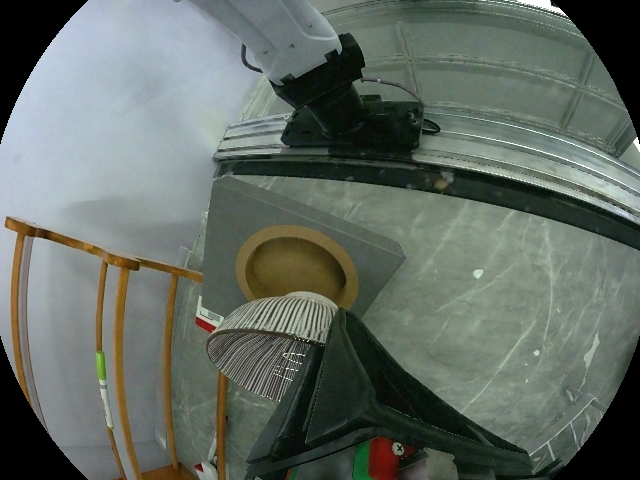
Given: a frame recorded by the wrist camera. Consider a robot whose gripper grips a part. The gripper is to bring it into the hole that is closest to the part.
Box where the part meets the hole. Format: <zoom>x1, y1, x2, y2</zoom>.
<zoom>210, 170, 450, 410</zoom>
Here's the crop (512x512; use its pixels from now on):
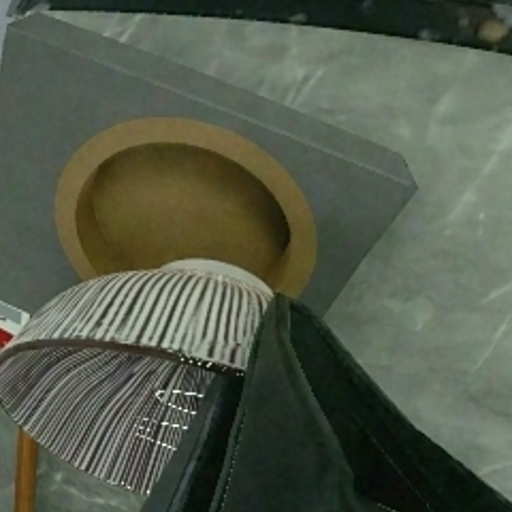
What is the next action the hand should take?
Swing the part's tail end 6° to the near side, pivoting on its leading end. Shift the part 17 mm left and 21 mm to the near side. Then push it straight in.
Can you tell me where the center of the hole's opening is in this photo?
(179, 243)
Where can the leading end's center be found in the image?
(211, 305)
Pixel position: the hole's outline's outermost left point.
(75, 209)
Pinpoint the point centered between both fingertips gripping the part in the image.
(307, 341)
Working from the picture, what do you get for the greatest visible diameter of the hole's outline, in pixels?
222
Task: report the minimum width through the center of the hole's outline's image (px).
172
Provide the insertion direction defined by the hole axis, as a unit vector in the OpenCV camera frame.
[0.13, -0.44, 0.89]
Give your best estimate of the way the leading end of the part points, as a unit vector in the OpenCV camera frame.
[0.16, -0.53, 0.83]
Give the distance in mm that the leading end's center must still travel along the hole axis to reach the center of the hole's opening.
3 mm
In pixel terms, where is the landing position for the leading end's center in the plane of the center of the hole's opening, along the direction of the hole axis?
(213, 300)
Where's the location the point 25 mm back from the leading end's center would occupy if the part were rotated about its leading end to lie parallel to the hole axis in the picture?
(199, 357)
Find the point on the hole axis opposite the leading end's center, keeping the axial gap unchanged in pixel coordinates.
(177, 248)
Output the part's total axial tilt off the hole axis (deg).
6
